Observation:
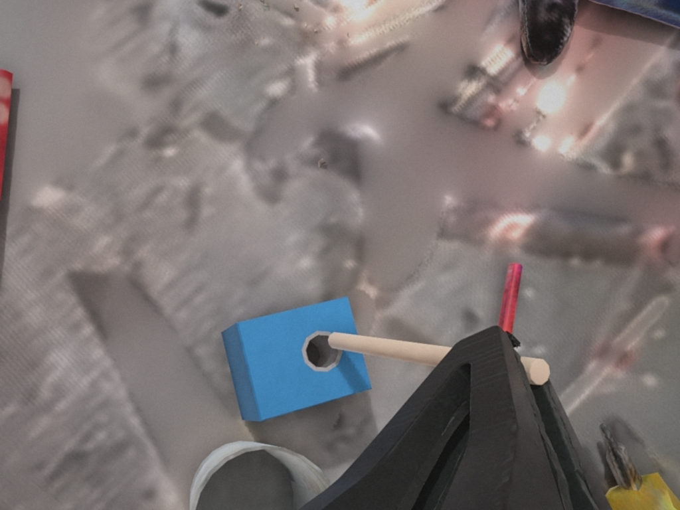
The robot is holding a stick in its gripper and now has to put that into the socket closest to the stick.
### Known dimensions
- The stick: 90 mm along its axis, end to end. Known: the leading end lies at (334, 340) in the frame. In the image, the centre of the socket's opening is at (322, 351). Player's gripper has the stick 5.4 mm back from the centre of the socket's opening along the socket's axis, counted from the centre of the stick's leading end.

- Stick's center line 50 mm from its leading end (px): (423, 354)
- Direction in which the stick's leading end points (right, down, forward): [-0.42, 0.05, 0.91]
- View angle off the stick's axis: 25 degrees
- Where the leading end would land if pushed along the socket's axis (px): (329, 341)
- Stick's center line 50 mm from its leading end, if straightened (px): (402, 320)
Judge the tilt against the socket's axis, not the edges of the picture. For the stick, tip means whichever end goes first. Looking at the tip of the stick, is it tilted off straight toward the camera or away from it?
Toward
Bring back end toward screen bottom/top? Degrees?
Toward screen top, 10°
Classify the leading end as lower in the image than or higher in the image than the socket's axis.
Higher
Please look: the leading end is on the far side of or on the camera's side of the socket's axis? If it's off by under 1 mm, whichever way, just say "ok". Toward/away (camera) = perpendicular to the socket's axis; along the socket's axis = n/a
Far side
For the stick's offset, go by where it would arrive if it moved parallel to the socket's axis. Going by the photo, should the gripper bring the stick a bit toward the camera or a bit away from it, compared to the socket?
A bit toward the camera, 2.9 mm.
